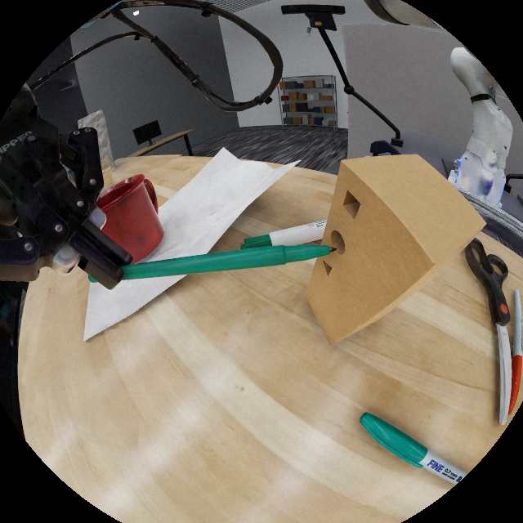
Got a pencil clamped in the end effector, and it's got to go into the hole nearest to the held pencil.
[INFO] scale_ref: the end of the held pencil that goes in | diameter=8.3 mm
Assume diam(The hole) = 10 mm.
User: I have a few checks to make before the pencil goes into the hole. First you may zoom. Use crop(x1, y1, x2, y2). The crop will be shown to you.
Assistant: crop(250, 200, 380, 330)
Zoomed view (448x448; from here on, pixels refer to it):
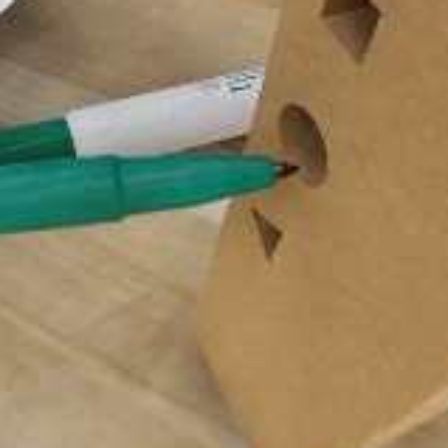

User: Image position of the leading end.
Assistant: (298, 168)

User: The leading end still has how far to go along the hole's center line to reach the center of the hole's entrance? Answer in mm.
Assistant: 0 mm

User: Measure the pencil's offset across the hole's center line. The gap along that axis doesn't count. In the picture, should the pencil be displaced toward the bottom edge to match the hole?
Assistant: No

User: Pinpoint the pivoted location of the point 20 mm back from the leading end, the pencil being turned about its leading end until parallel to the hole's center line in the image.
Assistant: (145, 224)

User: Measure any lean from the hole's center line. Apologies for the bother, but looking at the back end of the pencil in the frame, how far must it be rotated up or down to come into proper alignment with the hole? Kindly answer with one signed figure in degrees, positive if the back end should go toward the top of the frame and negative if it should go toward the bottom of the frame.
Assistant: -13°

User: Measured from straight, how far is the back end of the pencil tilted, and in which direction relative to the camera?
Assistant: 17°, away from the camera

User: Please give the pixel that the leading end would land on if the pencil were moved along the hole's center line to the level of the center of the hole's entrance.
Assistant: (299, 168)

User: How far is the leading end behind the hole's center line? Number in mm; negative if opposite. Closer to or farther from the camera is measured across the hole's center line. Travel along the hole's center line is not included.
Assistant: 2

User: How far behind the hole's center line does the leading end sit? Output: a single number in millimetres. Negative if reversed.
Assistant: 2

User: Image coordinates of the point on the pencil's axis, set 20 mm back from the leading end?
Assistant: (130, 186)

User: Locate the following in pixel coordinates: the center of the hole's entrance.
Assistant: (302, 145)

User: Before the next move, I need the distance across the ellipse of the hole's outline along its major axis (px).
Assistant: 88 px

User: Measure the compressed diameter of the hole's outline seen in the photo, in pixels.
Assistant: 42 px
